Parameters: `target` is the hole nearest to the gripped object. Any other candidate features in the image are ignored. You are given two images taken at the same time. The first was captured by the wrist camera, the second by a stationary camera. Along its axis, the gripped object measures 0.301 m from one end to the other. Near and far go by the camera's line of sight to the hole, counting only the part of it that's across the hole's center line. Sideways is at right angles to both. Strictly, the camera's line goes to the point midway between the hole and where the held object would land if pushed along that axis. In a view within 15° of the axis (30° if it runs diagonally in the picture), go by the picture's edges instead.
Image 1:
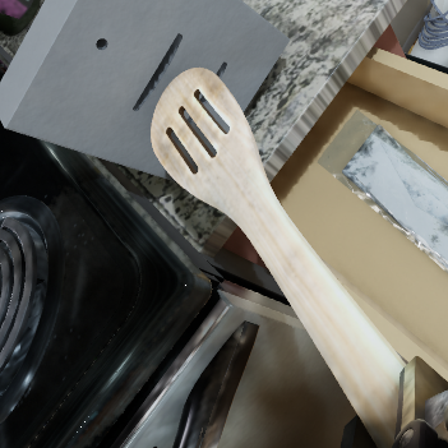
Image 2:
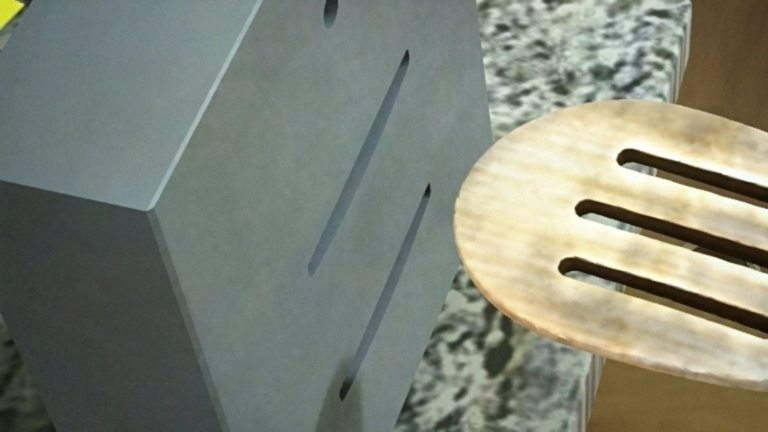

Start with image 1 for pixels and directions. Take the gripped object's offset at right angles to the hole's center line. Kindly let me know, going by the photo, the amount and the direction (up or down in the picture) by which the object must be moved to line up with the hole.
Up, 3.3 mm
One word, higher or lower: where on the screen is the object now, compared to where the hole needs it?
lower
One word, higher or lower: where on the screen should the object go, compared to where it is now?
higher
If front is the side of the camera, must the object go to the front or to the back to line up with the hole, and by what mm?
To the back, 3.9 mm.
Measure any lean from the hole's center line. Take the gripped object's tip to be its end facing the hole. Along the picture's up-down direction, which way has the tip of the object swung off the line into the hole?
Upward
